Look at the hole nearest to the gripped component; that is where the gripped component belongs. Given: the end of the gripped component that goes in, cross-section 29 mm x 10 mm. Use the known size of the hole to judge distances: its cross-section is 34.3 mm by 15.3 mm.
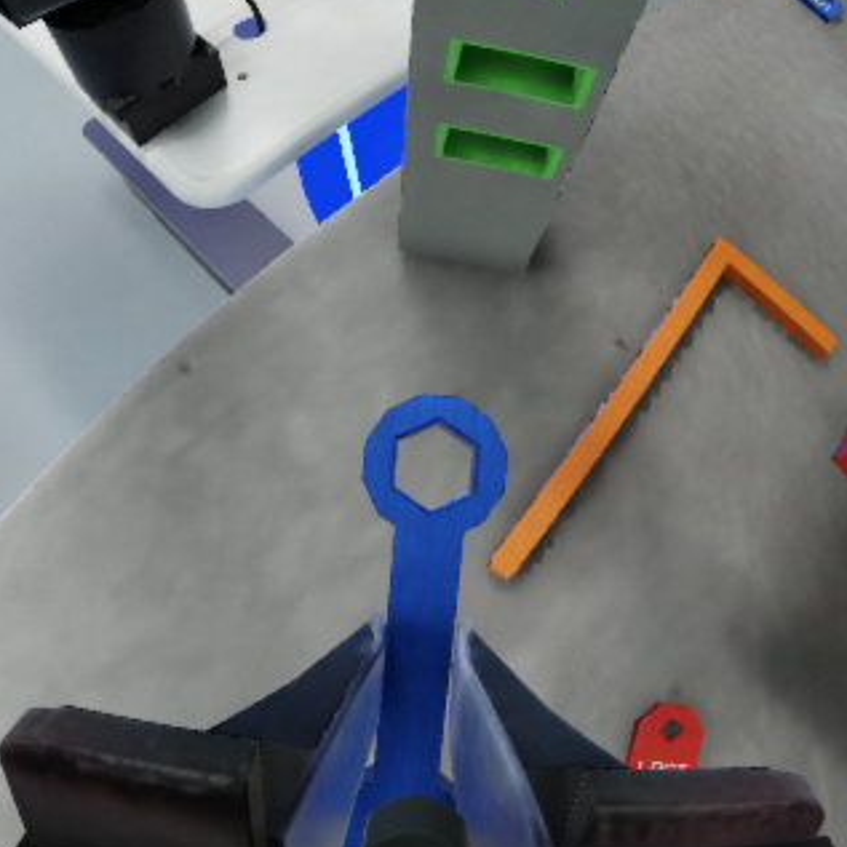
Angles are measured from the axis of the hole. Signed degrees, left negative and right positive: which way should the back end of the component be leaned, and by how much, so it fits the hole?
-4°

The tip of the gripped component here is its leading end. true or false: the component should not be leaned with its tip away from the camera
false

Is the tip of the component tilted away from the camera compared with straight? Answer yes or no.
no

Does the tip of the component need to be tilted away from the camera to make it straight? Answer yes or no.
yes

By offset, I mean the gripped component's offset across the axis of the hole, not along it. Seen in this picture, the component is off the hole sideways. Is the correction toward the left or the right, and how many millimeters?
Toward the right, 5.9 mm

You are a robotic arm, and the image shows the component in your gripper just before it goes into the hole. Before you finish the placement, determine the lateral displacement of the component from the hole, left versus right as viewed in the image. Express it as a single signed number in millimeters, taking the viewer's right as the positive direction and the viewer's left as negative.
-5.9 mm

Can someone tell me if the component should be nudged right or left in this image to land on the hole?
It should be nudged right.
